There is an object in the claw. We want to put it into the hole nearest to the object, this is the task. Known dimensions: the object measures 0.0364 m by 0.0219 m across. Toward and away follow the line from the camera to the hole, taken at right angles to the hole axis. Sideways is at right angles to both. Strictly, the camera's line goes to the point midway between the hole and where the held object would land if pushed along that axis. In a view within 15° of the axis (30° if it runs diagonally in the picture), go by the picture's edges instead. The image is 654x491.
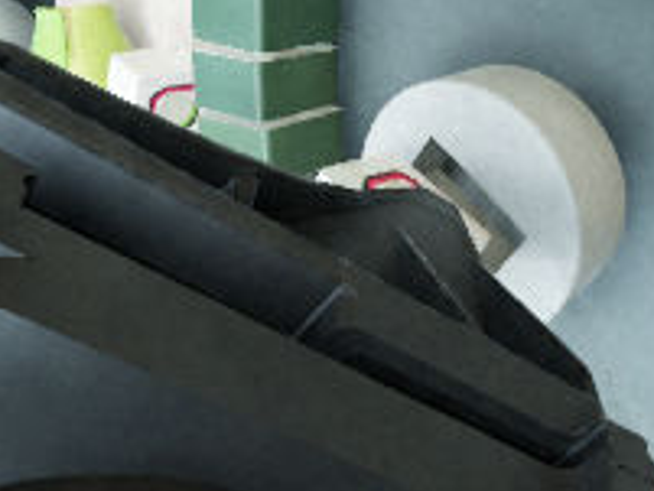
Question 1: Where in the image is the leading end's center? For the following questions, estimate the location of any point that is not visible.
(420, 220)

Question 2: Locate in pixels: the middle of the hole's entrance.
(457, 211)

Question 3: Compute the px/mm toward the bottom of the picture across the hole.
3.7

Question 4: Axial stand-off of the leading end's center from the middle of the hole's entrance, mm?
6.6 mm

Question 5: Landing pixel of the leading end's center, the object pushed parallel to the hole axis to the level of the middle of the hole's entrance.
(434, 213)

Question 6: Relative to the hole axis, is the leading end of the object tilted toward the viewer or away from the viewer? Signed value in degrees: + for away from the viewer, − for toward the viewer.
16

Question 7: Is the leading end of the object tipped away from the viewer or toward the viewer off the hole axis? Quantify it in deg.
16° away

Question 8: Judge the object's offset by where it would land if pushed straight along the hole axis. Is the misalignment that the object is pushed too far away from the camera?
Yes

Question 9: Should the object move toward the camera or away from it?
toward

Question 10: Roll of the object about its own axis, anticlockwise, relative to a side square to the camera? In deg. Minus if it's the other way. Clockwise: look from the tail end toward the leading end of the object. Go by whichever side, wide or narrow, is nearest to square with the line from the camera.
25

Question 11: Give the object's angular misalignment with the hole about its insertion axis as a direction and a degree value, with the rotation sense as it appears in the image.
anticlockwise 5 deg
